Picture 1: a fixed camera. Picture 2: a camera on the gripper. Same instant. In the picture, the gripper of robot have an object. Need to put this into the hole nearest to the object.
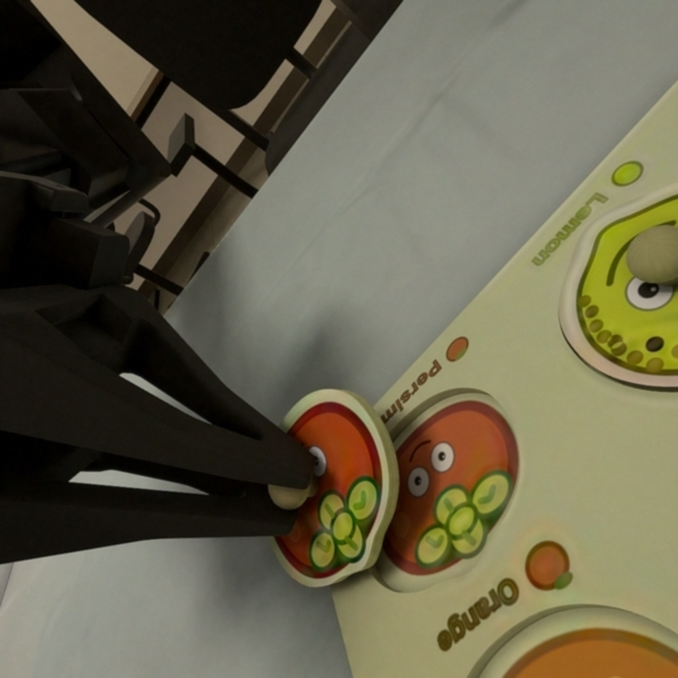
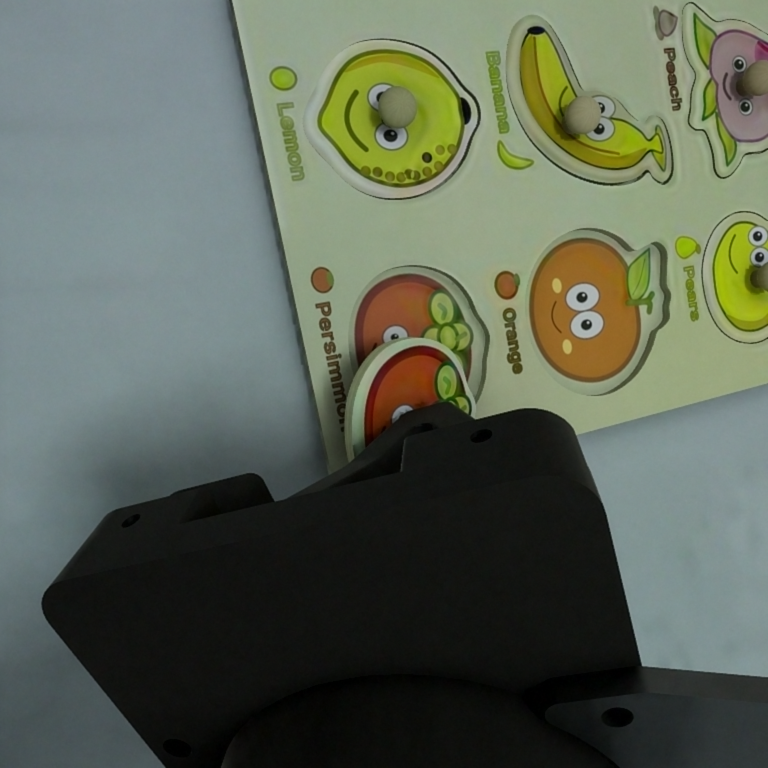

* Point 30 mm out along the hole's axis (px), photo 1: (341, 444)
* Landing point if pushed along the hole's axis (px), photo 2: (397, 419)
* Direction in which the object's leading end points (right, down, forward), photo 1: [0.71, 0.10, 0.69]
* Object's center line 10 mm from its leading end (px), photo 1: (299, 488)
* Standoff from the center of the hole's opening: 13.5 mm
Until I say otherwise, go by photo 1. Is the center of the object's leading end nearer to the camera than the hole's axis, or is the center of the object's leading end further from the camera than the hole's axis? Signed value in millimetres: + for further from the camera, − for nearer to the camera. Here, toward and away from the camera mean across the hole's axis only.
21.5
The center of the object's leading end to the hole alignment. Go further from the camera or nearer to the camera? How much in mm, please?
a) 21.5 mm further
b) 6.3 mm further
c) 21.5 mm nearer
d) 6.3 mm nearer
c
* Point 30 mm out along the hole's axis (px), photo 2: (454, 347)
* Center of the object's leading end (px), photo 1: (327, 485)
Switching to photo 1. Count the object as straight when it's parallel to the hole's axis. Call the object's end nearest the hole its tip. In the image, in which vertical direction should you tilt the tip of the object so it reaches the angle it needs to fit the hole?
Down
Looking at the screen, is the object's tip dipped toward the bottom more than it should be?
No
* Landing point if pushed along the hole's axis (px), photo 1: (363, 499)
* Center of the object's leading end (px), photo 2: (410, 424)
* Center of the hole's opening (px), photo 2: (419, 349)
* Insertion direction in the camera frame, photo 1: [0.74, 0.43, 0.51]
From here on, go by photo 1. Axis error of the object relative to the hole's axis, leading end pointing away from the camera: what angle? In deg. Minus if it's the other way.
11
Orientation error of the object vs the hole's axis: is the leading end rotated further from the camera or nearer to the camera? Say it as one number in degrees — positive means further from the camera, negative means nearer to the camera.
11
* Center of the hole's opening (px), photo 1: (428, 483)
